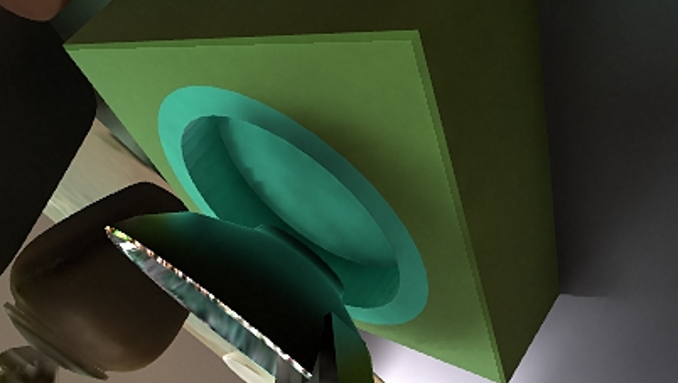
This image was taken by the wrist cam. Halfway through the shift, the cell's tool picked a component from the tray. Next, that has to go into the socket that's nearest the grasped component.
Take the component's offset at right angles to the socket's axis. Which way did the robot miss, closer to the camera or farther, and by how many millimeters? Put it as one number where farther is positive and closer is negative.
-3.9 mm

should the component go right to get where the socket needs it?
no

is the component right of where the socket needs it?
yes

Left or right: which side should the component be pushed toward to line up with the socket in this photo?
left

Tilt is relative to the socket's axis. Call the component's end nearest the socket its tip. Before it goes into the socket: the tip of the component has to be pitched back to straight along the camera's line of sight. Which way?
Away from the lens

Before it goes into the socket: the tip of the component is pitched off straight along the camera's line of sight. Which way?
Toward the lens

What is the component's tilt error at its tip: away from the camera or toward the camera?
The tip is off by 7° toward the camera.
